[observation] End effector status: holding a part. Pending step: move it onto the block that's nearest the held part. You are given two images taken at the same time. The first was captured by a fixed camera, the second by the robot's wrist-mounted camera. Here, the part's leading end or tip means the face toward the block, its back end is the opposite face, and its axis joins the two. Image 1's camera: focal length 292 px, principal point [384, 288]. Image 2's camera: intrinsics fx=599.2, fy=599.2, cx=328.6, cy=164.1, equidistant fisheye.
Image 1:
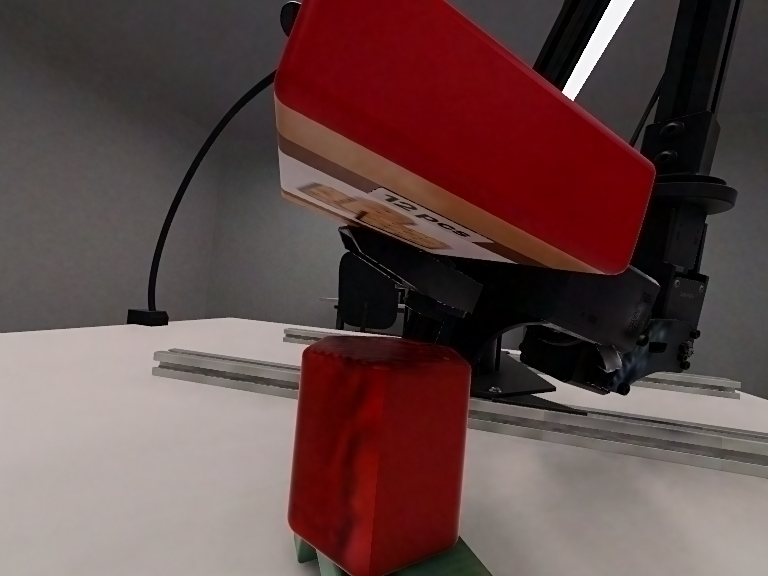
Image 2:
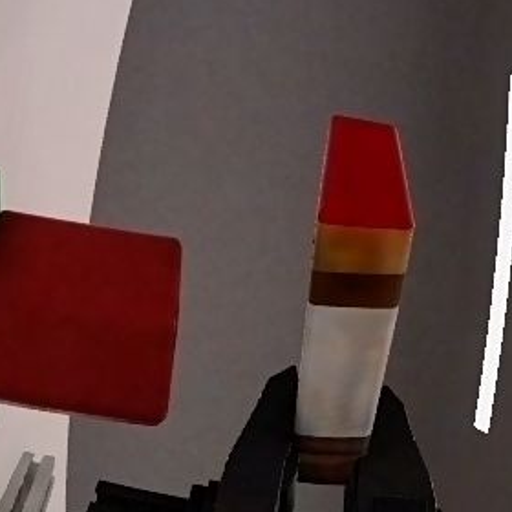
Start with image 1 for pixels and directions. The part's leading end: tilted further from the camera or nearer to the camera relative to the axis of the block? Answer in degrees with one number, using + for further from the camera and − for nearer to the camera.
4.3

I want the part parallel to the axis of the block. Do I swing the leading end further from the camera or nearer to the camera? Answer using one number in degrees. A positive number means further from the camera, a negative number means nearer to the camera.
-4.3

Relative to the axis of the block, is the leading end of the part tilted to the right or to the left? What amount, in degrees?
Left, 15.9°

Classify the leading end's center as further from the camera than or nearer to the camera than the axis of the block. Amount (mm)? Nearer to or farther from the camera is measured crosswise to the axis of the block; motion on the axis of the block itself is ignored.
Nearer, 10.1 mm

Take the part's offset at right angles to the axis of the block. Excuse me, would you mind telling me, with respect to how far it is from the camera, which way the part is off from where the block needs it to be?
Too near the camera

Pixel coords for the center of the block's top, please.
[386, 346]

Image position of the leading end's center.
[385, 223]

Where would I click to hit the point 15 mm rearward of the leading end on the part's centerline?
[408, 161]

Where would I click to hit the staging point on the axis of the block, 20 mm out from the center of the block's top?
[392, 270]

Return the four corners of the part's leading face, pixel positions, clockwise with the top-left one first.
[263, 80], [628, 282], [410, 252], [280, 197]

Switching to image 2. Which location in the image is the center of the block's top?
[171, 333]

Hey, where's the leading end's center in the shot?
[307, 302]

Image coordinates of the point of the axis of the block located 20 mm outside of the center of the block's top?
[259, 343]

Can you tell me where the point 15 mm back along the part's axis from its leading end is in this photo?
[372, 309]

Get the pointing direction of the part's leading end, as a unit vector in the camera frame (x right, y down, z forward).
[-0.99, -0.11, 0.00]

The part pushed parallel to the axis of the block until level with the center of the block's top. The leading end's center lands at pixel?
[176, 286]

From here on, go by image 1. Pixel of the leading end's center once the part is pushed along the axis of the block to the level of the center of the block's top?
[374, 353]
